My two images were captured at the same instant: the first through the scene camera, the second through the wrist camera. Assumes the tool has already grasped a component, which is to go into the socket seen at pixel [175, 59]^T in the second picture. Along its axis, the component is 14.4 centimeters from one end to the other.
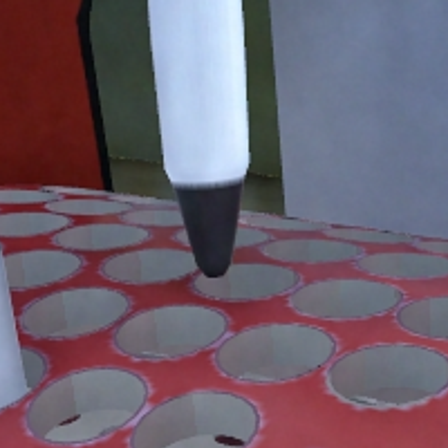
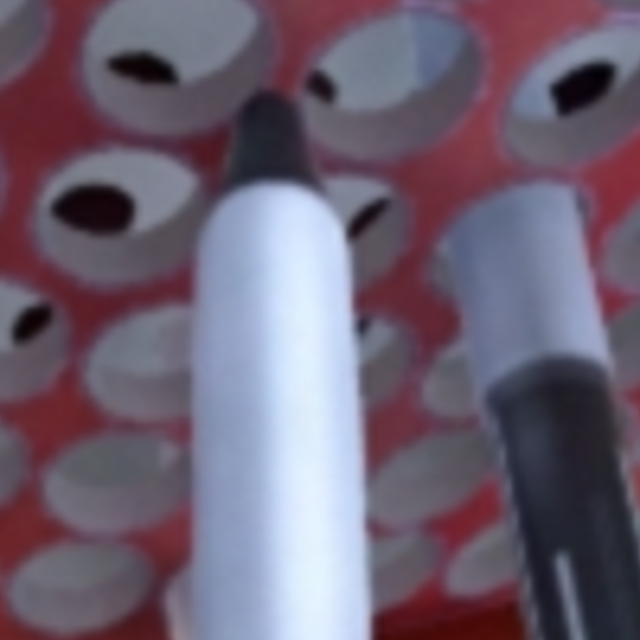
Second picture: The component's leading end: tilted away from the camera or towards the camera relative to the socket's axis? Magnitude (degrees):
0.9° towards
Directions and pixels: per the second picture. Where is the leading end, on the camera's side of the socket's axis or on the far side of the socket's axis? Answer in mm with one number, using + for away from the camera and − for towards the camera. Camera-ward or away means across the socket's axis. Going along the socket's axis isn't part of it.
+2.7
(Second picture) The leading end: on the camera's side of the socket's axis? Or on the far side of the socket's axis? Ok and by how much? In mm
2.7 mm to the far side
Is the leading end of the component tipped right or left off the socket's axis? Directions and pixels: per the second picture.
Right
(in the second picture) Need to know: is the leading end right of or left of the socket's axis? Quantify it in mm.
5.9 mm right
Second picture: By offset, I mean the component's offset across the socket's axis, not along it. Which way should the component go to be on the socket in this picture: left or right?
left
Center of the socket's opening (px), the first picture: (245, 281)
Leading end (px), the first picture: (215, 275)
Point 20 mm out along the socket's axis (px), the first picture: (234, 124)
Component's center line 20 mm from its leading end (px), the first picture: (202, 109)
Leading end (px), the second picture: (268, 102)
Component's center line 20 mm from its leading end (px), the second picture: (273, 325)
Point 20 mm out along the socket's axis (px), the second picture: (208, 272)
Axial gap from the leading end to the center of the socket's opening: 2.9 mm
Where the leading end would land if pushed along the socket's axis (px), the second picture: (263, 73)
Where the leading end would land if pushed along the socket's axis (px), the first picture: (216, 297)
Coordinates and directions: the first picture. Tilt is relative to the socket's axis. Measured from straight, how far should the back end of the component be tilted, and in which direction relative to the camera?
6.4°, toward the camera
